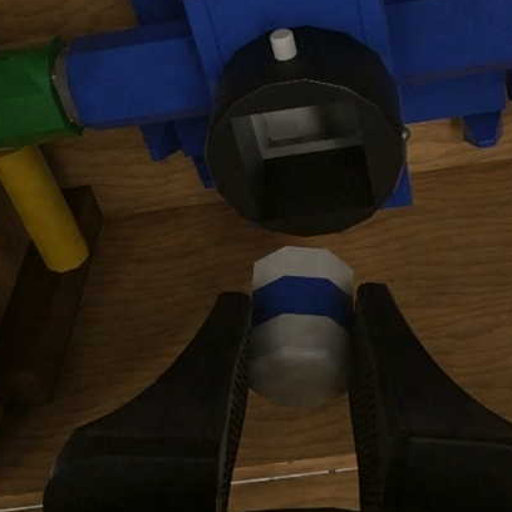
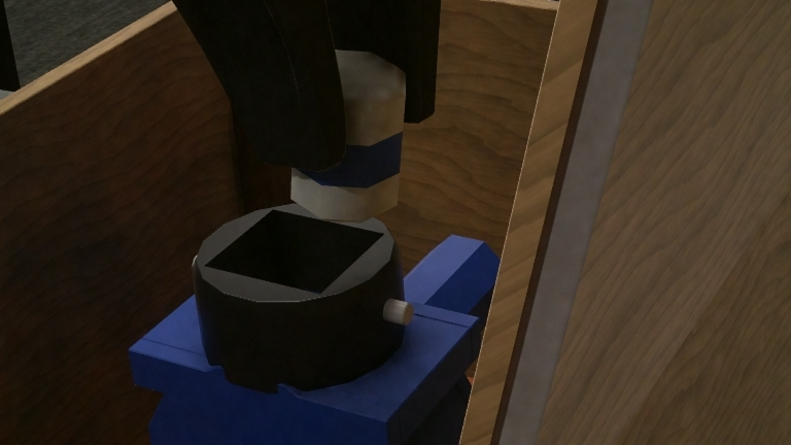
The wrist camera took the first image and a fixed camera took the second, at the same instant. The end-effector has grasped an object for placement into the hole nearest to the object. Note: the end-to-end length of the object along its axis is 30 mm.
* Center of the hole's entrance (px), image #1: (305, 163)
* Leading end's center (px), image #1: (302, 271)
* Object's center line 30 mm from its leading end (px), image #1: (299, 385)
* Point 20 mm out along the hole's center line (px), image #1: (303, 218)
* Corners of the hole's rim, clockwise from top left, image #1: (228, 118), (355, 99), (376, 206), (260, 222)
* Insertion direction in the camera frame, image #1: [-0.03, -0.66, 0.75]
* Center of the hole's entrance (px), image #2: (295, 249)
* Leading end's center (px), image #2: (344, 197)
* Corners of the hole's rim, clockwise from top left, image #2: (203, 266), (272, 209), (385, 233), (320, 294)
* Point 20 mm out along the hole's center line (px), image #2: (286, 169)
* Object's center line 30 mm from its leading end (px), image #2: (351, 72)
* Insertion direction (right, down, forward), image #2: [0.06, 0.87, 0.48]
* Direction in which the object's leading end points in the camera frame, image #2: [-0.06, 0.82, 0.57]
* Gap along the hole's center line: 1.83 cm
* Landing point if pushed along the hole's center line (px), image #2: (351, 272)
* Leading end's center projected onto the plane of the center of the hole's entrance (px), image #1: (304, 221)

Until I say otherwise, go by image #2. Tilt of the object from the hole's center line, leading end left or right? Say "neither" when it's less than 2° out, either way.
Left

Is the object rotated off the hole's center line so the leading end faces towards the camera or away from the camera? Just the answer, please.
Away

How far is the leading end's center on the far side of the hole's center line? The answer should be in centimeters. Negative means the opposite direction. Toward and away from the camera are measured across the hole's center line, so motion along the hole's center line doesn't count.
-1.23

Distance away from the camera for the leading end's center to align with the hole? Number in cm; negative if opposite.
1.23

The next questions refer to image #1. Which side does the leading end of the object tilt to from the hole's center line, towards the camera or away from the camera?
Towards

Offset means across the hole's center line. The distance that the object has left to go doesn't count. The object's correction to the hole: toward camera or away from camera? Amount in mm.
Toward camera, 16.9 mm.

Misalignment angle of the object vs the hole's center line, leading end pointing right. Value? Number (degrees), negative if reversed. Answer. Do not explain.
0
